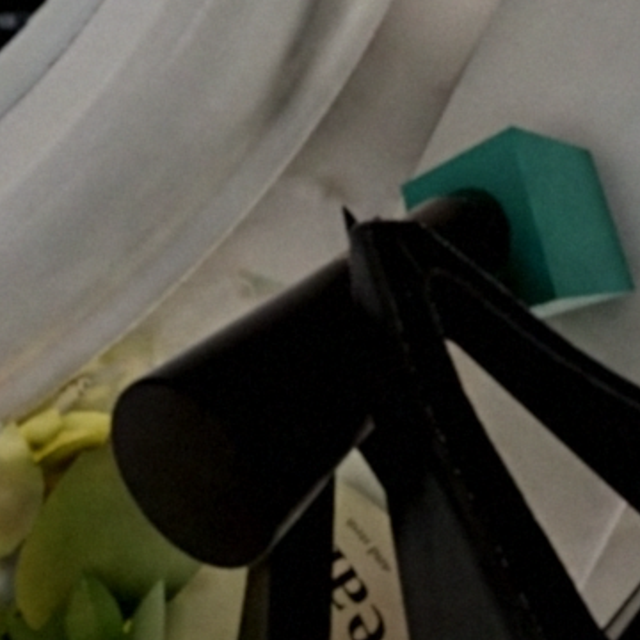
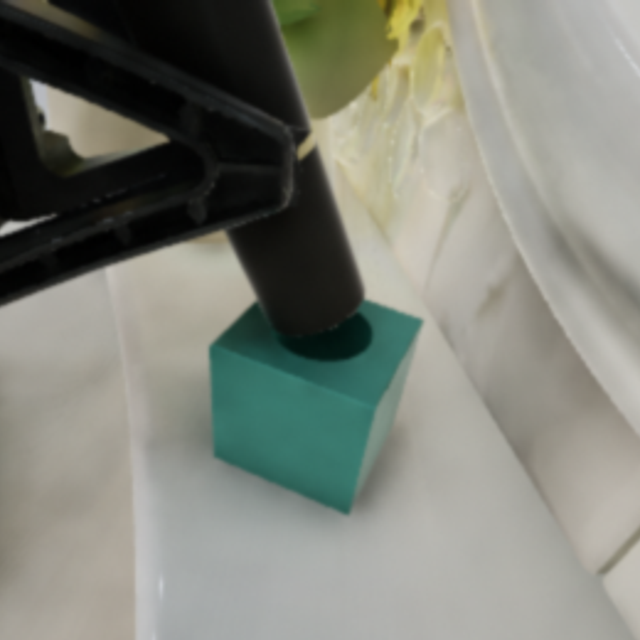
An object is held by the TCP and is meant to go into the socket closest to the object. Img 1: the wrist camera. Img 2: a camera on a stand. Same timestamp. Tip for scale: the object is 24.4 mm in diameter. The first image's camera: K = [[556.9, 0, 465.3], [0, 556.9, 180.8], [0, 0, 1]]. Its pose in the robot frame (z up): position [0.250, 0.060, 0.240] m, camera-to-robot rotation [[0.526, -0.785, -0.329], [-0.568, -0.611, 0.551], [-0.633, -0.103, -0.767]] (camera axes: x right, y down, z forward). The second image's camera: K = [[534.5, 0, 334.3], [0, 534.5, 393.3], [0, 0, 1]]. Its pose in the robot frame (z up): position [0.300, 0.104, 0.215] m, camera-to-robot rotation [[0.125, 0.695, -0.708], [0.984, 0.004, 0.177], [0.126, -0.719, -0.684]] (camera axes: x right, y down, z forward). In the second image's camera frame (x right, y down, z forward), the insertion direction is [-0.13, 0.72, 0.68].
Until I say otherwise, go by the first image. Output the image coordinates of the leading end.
[453, 246]
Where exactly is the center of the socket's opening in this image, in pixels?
[467, 239]
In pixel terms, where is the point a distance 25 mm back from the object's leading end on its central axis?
[400, 292]
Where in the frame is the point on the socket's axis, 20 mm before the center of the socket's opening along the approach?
[407, 236]
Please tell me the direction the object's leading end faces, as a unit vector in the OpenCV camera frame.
[0.39, -0.24, 0.89]
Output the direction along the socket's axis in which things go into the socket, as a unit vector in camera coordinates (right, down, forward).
[0.63, 0.10, 0.77]
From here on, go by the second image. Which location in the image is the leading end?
[317, 305]
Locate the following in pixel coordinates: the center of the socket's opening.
[322, 328]
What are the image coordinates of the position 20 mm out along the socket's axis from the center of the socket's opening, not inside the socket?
[332, 255]
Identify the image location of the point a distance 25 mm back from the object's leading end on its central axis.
[277, 208]
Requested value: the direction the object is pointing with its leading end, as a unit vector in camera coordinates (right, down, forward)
[0.31, 0.72, 0.62]
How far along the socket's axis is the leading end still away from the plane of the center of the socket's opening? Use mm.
5.9 mm
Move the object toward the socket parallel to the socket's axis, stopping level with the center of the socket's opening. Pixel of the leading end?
[314, 325]
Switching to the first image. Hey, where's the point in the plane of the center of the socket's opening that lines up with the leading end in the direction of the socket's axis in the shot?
[469, 247]
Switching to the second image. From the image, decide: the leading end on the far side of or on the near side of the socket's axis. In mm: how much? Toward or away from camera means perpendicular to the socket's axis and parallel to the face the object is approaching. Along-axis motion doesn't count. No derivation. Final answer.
far side, 0.6 mm
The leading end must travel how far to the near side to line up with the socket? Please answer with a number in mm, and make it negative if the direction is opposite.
0.6
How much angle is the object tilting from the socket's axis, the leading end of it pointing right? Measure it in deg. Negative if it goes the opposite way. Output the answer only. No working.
25.5
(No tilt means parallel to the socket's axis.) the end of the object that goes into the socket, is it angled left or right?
right
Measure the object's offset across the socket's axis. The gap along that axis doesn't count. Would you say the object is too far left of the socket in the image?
Yes
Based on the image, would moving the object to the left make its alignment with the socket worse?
Yes
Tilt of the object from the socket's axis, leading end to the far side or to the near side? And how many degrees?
near side, 1.5°
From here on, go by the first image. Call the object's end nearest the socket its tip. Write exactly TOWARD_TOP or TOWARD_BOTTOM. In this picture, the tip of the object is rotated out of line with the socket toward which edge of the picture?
TOWARD_TOP
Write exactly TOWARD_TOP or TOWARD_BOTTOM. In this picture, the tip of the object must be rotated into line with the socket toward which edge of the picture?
TOWARD_BOTTOM
